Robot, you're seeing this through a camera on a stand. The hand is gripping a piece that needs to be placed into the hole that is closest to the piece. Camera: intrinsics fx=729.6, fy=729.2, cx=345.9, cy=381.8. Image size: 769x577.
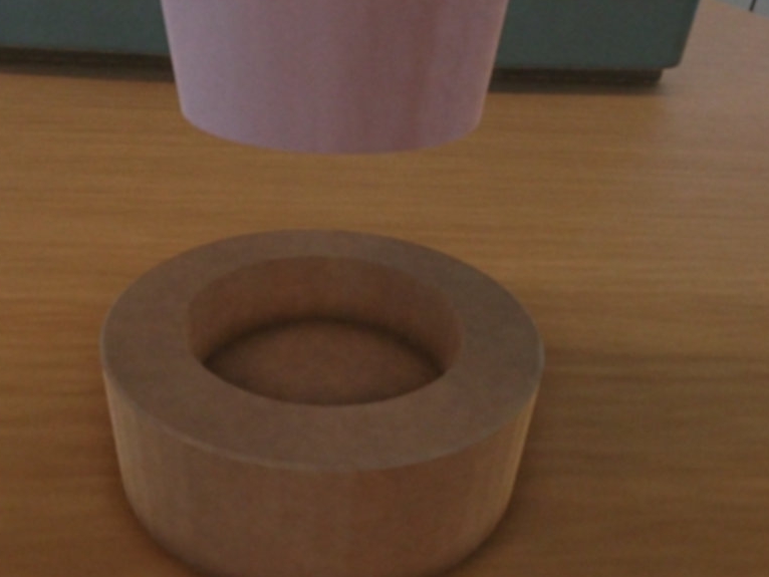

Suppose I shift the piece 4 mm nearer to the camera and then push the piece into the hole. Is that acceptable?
Yes. It's already straight, so go ahead.
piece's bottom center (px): [331, 106]
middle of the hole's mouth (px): [325, 319]
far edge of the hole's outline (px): [327, 255]
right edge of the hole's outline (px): [463, 325]
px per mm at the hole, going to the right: 5.8
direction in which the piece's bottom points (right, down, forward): [-0.04, 0.82, 0.57]
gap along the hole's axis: 34 mm
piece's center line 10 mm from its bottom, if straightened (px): [334, 34]
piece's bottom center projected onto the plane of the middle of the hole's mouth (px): [324, 306]
